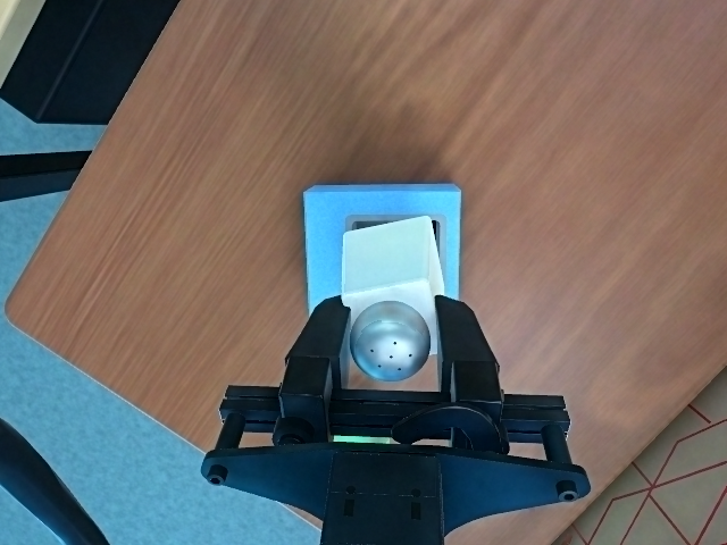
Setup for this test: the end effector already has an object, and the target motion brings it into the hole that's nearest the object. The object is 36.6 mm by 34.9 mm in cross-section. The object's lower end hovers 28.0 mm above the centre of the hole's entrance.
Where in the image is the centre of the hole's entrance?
(395, 262)
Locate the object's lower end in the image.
(394, 261)
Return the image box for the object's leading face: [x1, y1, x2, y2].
[342, 213, 445, 305]
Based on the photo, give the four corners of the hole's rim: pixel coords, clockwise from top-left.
(351, 221), (440, 220), (438, 301), (353, 301)
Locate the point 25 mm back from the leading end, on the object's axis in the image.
(394, 286)
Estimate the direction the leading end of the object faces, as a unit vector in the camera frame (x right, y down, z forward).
[0.06, -0.41, 0.91]
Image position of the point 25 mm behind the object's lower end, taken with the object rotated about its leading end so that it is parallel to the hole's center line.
(394, 276)
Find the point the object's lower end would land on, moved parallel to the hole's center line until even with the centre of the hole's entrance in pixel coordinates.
(395, 247)
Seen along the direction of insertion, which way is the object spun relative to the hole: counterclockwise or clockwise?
It's spun counterclockwise.
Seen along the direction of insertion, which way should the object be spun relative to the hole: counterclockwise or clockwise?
It should be spun clockwise.
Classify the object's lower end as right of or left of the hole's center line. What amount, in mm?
0.5 mm left
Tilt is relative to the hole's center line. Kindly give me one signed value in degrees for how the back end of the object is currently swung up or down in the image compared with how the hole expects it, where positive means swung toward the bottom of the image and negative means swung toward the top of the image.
+10°
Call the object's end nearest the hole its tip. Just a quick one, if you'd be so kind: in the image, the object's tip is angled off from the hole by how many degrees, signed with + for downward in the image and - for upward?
-10°
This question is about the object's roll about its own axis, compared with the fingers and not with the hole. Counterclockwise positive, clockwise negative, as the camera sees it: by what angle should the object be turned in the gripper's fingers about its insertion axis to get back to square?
-12°
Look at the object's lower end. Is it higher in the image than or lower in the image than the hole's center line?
higher
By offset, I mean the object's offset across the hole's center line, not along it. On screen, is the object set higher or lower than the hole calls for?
higher
